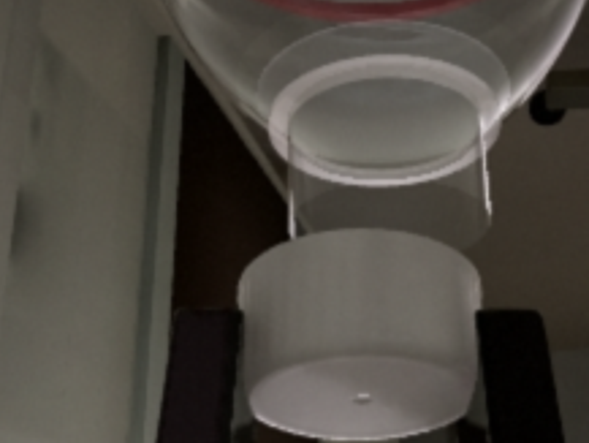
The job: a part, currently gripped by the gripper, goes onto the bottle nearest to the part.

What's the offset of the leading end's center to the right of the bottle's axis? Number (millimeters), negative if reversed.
-3.6
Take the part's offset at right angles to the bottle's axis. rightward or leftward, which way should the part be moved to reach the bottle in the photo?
rightward
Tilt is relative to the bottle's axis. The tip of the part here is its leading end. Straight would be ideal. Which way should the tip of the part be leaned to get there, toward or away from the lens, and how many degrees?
Toward the lens, 7.8°
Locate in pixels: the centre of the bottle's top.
x=385, y=134
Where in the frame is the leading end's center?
x=360, y=294
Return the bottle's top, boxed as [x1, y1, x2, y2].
[267, 63, 502, 189]
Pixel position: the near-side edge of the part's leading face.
x=356, y=228
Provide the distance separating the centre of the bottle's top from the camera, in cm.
11.3 cm
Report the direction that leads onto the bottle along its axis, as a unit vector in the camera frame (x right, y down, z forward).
[-0.04, -0.92, 0.38]
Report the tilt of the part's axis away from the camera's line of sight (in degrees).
61.0 deg
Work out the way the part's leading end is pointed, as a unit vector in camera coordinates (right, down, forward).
[-0.04, -0.87, 0.50]
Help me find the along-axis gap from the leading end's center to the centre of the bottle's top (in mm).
21.2 mm
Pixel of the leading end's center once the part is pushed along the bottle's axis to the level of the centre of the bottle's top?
x=355, y=133
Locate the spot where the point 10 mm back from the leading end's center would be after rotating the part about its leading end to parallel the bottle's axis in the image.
x=362, y=379
